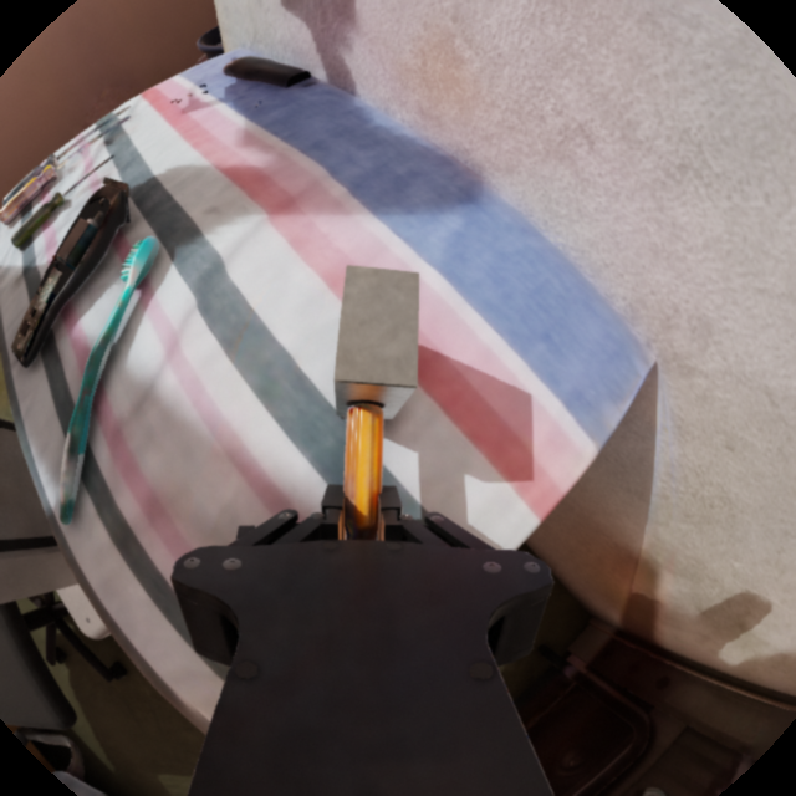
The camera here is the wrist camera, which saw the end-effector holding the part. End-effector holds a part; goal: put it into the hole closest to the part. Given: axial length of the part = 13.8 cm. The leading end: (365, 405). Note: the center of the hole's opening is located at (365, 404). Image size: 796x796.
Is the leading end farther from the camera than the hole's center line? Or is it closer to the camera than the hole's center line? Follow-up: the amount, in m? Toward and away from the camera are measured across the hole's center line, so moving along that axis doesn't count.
Hard to tell from this view: somewhere between 0.0050 m closer and 0.0050 m farther. I'd look again from closer, or from another side.
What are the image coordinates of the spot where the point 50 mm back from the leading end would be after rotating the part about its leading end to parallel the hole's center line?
(359, 531)
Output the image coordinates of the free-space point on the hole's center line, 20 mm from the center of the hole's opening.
(362, 453)
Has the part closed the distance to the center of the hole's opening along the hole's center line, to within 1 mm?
yes
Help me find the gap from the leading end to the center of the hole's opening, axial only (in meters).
0.0009 m
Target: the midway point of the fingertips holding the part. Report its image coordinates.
(361, 505)
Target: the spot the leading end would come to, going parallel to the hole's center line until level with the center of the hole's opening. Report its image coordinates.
(365, 403)
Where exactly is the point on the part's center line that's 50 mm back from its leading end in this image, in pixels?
(361, 532)
